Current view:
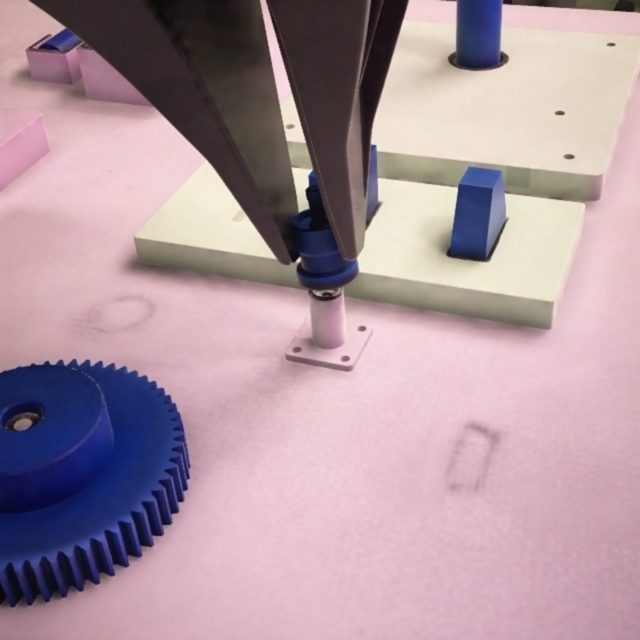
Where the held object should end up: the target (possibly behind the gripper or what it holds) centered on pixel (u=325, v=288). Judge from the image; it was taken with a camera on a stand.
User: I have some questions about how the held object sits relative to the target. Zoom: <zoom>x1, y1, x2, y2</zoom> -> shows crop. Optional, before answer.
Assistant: <zoom>250, 150, 440, 340</zoom>
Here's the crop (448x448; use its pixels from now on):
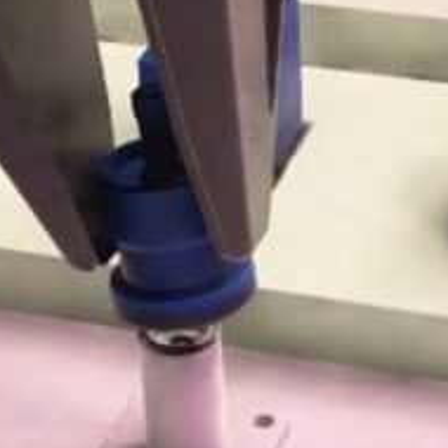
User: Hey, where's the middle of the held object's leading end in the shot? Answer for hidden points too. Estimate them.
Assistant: (185, 298)
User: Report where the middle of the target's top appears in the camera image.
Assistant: (178, 327)
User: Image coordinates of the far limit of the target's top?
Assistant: (177, 303)
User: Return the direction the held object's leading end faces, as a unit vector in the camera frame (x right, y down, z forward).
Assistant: [0.16, 0.86, 0.48]
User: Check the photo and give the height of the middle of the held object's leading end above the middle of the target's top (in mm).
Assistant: 6 mm
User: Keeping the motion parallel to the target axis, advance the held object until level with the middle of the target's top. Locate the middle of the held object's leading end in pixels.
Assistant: (189, 352)
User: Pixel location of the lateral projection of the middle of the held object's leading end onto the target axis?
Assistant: (174, 273)
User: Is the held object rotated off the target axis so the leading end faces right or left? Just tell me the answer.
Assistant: Right
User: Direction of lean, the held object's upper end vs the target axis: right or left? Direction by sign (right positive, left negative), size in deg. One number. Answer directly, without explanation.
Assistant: -5
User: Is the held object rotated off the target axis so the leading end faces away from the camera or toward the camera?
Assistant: Toward
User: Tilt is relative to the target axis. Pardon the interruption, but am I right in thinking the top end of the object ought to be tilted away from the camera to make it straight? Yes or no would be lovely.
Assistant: No
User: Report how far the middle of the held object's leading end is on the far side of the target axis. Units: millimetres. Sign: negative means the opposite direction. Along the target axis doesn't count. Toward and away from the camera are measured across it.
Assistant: -4
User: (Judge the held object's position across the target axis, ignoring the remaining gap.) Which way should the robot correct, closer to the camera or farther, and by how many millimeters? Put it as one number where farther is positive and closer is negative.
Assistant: +4 mm
